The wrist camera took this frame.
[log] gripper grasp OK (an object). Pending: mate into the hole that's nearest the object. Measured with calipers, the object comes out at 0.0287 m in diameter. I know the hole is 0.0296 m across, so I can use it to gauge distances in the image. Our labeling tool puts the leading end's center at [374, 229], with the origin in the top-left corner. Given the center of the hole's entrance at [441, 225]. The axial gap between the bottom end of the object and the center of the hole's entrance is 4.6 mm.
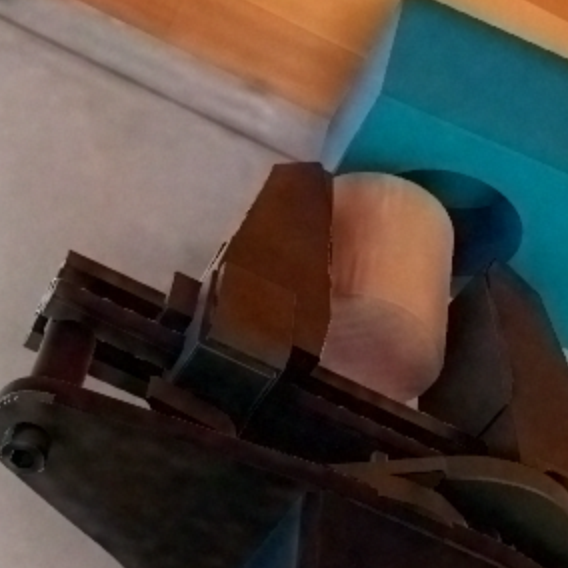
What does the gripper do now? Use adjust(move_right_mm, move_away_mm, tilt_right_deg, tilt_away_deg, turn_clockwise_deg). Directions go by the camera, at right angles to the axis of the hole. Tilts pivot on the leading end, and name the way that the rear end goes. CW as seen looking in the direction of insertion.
adjust(11.7, 0.3, -3, 6, 0)
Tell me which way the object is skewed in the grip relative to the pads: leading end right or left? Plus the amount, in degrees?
0°
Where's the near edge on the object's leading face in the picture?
[384, 171]
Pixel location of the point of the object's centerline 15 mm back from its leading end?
[364, 291]
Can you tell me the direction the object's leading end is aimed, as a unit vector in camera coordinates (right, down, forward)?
[0.14, -0.62, 0.77]
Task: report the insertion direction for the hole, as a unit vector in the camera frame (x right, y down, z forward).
[0.20, -0.69, 0.70]
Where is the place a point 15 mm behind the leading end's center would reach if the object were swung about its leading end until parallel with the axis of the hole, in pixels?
[359, 295]
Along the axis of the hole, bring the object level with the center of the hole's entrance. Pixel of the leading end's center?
[378, 210]
